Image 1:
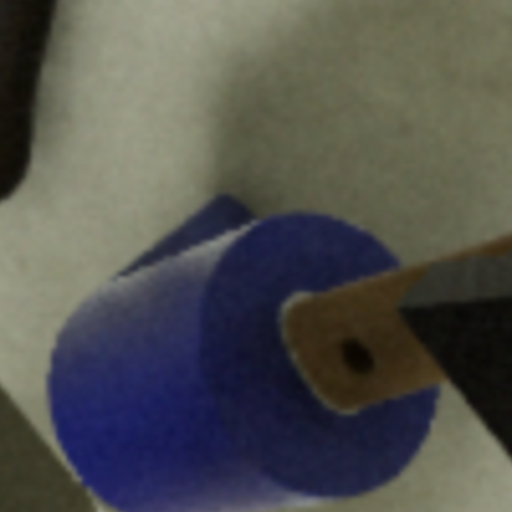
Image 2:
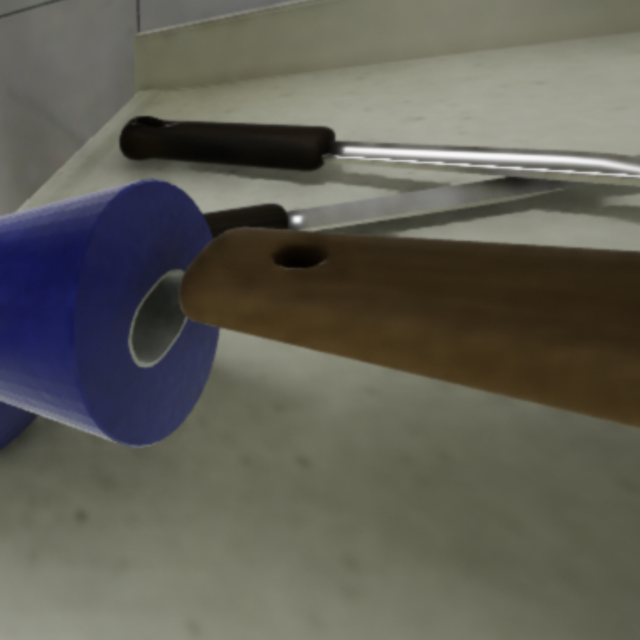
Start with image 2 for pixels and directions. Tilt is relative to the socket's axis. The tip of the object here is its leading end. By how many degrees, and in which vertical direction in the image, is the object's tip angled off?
11° up

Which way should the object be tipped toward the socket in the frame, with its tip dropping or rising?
dropping

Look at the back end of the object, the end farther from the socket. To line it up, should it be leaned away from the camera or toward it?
Toward it

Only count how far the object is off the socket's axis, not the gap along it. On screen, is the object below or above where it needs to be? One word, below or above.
above

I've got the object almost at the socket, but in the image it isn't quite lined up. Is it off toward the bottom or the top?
top

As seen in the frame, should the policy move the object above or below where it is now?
Below

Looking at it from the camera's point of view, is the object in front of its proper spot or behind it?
front
